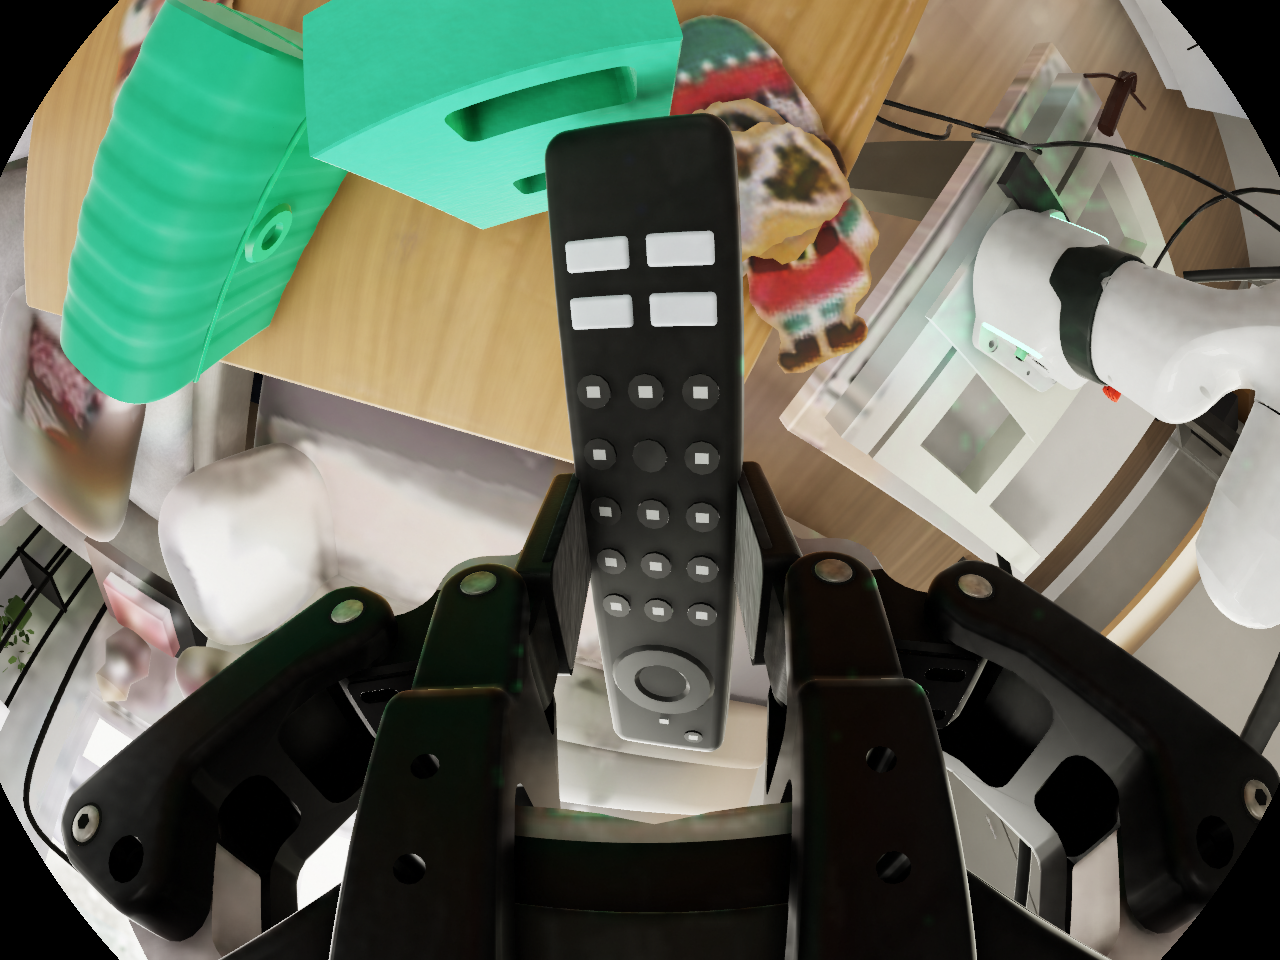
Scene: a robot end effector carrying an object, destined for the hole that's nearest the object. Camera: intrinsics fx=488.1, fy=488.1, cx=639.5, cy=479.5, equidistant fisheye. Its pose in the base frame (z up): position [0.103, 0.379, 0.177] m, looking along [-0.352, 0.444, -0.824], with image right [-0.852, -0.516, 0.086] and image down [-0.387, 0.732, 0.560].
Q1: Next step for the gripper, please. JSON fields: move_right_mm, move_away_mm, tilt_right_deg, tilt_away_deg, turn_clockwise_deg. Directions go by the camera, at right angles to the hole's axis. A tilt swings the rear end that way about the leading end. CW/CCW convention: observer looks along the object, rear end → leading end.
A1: {"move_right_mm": -15.6, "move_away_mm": -2.2, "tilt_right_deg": 8, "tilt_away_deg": -5, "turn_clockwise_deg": 15}

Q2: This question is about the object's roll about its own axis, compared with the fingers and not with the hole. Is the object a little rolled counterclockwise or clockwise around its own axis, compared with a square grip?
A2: counterclockwise

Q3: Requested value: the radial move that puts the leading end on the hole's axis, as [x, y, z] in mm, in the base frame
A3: [11.9, 10.2, 1.7]

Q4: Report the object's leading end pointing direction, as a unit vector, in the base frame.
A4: [0.55, -0.82, -0.17]

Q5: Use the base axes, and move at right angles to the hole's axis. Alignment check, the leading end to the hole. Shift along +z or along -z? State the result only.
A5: +z

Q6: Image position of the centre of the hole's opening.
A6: (543, 104)

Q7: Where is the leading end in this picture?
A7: (640, 126)

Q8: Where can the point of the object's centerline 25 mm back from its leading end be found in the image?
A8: (649, 258)

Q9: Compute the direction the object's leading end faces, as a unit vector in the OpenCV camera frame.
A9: [-0.06, -0.91, -0.42]

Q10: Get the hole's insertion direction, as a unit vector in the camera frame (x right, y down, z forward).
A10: [-0.20, -0.92, -0.33]

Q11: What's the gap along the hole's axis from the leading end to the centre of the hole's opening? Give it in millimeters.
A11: 8.0 mm

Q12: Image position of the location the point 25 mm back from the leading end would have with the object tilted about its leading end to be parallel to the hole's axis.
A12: (669, 255)

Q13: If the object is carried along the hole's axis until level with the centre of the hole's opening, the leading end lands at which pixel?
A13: (631, 90)

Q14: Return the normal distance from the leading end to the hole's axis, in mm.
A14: 15.7
